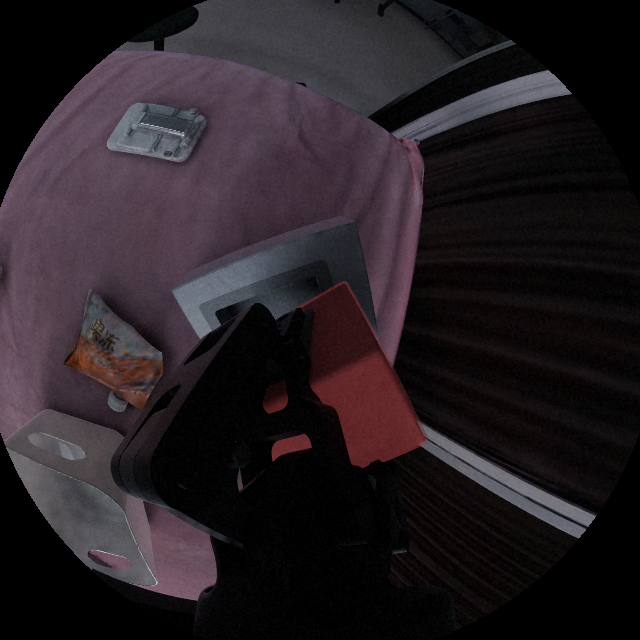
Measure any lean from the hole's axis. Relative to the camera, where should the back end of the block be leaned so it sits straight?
Away from the camera

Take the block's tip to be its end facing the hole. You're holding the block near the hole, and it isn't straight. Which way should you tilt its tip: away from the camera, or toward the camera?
toward

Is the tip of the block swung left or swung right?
It's swung right.

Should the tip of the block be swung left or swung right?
It should be swung left.

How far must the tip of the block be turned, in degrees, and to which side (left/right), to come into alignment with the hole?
5 degrees, left

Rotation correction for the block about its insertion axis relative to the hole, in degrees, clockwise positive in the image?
+14

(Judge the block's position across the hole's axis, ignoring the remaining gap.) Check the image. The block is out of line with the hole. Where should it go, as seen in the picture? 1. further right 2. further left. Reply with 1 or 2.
2
